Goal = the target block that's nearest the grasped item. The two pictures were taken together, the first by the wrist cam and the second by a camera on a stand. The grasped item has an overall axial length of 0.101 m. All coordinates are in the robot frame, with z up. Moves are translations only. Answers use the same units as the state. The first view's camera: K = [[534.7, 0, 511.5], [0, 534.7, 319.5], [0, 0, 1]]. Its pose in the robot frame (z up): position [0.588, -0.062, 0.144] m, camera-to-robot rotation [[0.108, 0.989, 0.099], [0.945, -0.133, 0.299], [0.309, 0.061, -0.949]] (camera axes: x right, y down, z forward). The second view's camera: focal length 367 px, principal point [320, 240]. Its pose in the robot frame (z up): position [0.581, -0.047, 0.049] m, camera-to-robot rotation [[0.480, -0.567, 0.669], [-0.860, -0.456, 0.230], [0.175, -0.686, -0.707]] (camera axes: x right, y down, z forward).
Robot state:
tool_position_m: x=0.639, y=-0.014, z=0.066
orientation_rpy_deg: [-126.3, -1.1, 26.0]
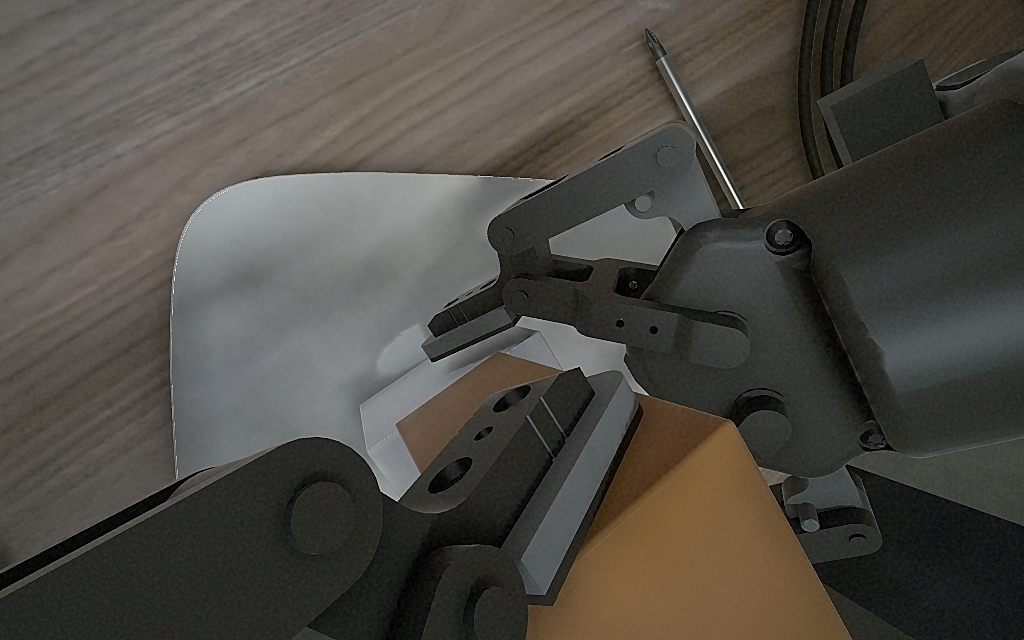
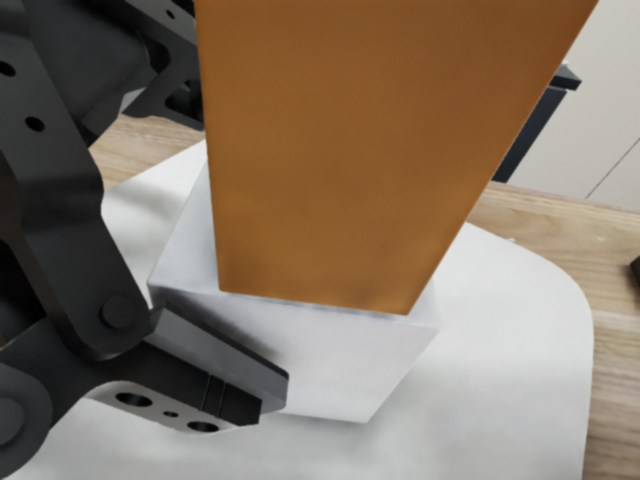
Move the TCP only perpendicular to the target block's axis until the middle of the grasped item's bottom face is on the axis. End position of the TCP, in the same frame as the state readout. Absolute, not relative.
x=0.646, y=-0.008, z=0.066
